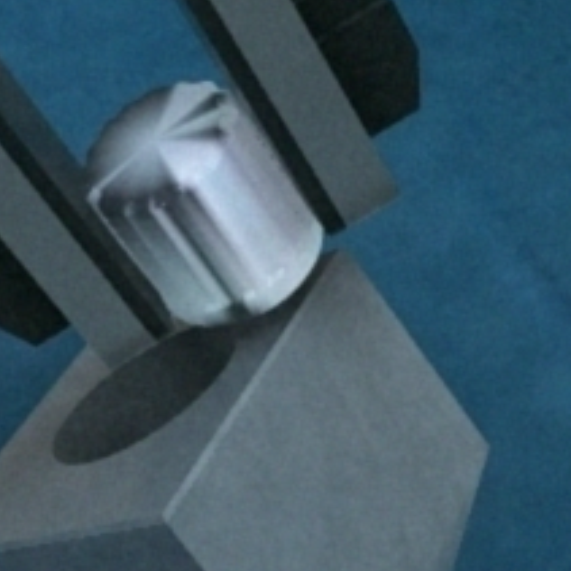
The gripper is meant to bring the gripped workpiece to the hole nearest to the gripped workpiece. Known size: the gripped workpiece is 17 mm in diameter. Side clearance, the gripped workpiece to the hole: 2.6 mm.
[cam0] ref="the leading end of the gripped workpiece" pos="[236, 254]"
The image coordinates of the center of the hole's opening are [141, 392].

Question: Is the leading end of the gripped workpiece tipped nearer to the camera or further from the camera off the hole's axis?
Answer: further
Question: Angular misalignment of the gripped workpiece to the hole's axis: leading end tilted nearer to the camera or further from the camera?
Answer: further
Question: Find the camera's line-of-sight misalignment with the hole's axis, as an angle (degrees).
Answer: 71°
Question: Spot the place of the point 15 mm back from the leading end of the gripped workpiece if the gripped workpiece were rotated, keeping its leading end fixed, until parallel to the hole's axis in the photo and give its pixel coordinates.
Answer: [148, 135]
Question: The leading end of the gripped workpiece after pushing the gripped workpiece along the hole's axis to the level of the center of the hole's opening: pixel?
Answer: [268, 297]
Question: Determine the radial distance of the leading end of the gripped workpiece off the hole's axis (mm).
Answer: 15.6 mm
